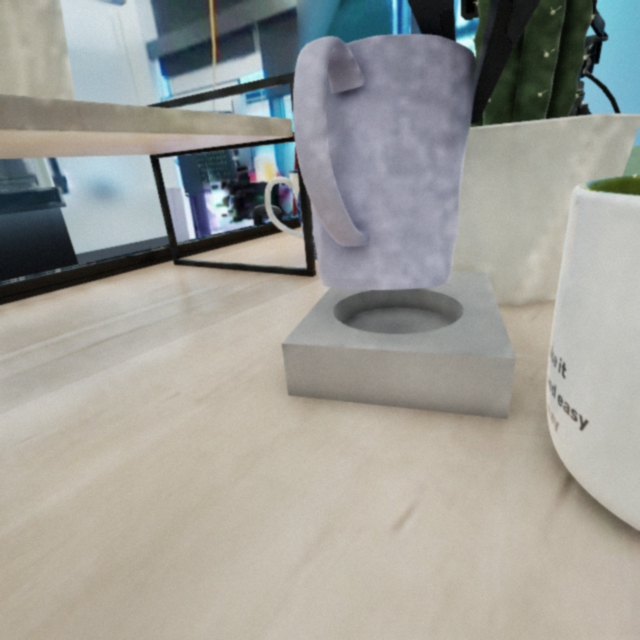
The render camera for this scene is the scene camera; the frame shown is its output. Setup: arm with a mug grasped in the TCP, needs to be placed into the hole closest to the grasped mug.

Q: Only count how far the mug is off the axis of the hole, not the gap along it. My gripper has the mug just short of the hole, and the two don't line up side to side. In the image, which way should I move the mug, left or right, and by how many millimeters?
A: Right, 6.9 mm

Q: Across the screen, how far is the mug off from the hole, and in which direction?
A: 6.9 mm to the left

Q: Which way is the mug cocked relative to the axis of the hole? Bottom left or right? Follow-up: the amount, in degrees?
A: Left, 1°

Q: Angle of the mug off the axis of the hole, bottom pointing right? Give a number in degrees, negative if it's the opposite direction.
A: -1

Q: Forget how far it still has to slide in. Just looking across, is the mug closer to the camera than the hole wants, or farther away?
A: closer

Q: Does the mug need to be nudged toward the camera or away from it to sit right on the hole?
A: Away from it

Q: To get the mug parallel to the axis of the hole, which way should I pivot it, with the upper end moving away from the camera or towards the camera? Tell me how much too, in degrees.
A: Towards, 11°

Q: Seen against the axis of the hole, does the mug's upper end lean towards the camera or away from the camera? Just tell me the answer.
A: Away

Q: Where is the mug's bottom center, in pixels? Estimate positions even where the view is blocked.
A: (383, 281)

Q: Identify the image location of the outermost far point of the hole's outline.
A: (395, 287)

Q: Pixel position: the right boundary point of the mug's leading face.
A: (448, 280)

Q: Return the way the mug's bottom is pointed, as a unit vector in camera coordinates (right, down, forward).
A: [0.03, 0.98, 0.20]

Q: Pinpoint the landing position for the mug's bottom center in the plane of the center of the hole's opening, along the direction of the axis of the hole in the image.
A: (384, 310)

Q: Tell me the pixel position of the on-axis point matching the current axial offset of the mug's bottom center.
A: (396, 279)
